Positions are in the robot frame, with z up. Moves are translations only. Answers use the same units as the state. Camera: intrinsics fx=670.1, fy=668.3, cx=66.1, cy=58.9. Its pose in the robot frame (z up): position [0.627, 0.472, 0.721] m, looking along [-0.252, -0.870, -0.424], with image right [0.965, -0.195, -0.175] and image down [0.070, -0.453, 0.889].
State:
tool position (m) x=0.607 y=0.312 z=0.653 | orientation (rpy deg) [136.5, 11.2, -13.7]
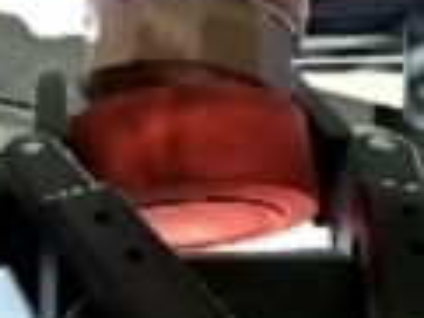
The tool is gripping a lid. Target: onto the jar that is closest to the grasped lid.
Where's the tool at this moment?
x=0.607 y=0.312 z=0.653
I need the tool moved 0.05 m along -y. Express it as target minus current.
x=0.000 y=-0.050 z=0.000
